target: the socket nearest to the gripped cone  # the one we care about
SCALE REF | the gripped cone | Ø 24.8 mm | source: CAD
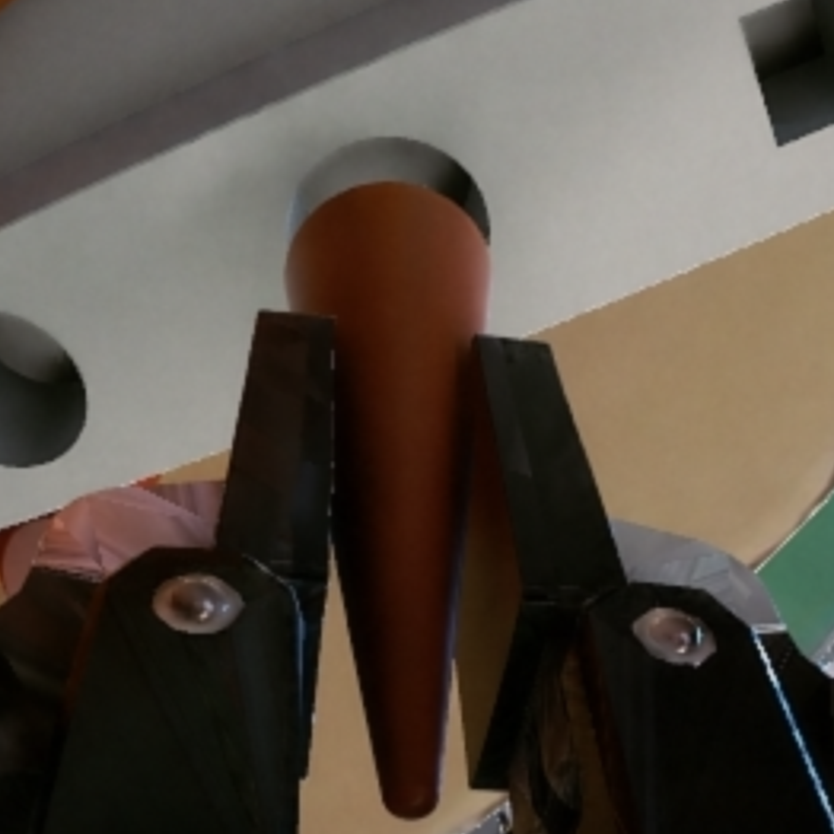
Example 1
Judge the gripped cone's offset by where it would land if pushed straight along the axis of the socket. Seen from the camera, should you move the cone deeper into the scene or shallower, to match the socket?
Deeper

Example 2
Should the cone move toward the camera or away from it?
away
